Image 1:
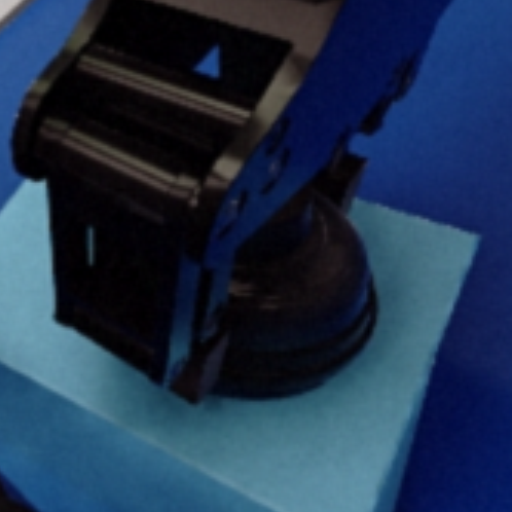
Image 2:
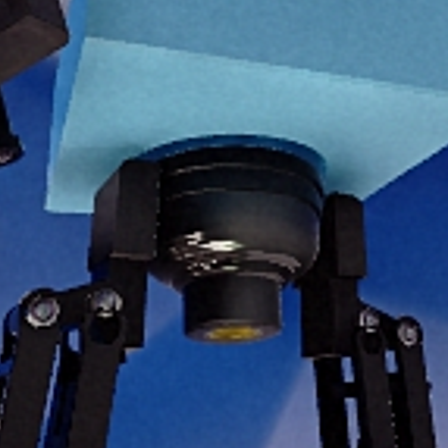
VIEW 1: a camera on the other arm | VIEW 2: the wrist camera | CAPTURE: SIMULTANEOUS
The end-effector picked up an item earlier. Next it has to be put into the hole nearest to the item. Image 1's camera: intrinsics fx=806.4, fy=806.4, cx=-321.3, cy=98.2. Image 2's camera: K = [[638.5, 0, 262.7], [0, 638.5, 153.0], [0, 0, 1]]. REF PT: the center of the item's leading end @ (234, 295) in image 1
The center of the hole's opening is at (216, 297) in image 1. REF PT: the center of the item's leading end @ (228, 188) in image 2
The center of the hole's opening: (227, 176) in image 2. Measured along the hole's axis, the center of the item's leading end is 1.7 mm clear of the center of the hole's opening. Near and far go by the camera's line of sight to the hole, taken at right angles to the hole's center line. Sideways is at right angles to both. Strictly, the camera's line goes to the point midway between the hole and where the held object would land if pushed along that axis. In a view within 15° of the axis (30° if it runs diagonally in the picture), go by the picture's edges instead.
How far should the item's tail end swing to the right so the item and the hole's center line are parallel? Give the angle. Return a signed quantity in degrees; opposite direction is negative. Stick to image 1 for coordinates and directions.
4.7

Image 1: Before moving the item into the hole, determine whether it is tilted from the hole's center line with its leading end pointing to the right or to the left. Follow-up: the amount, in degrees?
4.7 deg right

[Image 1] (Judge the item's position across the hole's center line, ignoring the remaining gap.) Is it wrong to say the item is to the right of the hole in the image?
No
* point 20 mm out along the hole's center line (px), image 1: (230, 230)
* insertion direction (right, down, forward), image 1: [0.27, 0.75, 0.60]
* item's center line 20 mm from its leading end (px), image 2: (231, 278)
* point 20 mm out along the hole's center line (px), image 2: (230, 269)
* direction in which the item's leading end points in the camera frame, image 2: [-0.06, -0.88, 0.46]
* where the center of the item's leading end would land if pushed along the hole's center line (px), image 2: (227, 181)
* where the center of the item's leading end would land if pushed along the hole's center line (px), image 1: (233, 300)

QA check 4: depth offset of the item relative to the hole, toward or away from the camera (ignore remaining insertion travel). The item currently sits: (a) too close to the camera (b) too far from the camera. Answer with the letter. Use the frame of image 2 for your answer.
b
